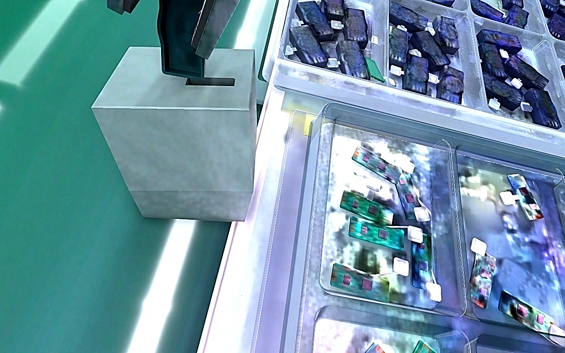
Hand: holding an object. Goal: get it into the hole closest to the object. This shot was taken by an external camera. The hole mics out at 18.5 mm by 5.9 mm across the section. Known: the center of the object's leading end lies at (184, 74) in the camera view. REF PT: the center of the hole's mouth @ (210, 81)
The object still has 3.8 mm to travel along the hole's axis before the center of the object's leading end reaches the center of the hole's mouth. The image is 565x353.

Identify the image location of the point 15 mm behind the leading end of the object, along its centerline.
(184, 33)

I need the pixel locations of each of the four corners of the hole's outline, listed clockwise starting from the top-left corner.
(187, 77), (235, 77), (234, 86), (185, 85)

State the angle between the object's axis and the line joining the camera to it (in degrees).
65

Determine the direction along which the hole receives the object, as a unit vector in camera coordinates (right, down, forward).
[-0.03, 0.69, 0.73]

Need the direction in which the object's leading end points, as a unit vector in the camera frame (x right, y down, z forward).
[-0.19, 0.75, 0.63]

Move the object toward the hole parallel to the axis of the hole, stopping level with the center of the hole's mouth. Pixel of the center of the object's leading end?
(186, 83)

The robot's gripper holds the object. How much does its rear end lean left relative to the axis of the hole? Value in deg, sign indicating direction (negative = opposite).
-11

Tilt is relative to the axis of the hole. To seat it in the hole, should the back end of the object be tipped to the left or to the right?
left

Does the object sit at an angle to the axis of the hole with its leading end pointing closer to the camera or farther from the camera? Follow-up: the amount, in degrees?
4 degrees closer

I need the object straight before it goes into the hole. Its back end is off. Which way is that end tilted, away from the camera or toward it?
Away from the camera.
